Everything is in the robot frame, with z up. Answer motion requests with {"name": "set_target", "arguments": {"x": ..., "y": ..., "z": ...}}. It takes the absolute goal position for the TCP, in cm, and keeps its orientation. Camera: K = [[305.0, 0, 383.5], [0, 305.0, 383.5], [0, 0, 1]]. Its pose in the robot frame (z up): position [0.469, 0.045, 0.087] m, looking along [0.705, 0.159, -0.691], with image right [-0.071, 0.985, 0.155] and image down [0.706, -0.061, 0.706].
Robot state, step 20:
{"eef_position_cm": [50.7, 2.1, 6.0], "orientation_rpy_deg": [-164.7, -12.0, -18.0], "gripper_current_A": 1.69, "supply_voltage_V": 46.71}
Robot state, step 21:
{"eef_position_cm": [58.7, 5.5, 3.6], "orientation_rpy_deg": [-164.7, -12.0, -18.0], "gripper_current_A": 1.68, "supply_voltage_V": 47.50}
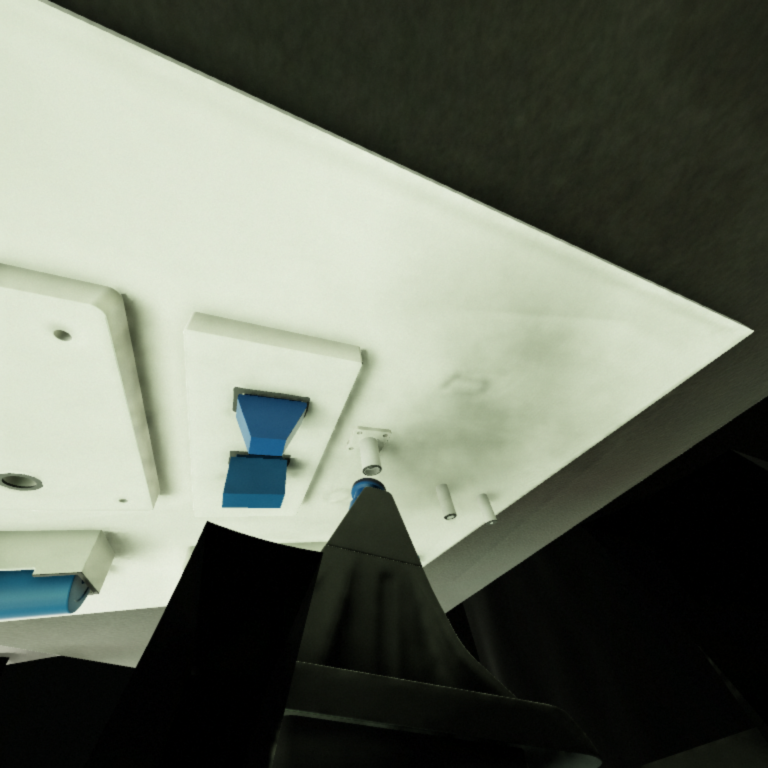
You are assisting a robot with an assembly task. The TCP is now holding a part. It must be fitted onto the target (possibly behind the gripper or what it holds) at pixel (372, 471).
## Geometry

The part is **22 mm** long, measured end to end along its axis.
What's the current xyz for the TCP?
[58.7, 5.5, 3.6]
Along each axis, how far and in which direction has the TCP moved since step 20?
[8.0, 3.4, -2.4]
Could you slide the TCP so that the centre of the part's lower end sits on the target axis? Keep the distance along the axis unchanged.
{"name": "set_target", "arguments": {"x": 58.4, "y": 5.7, "z": 3.6}}
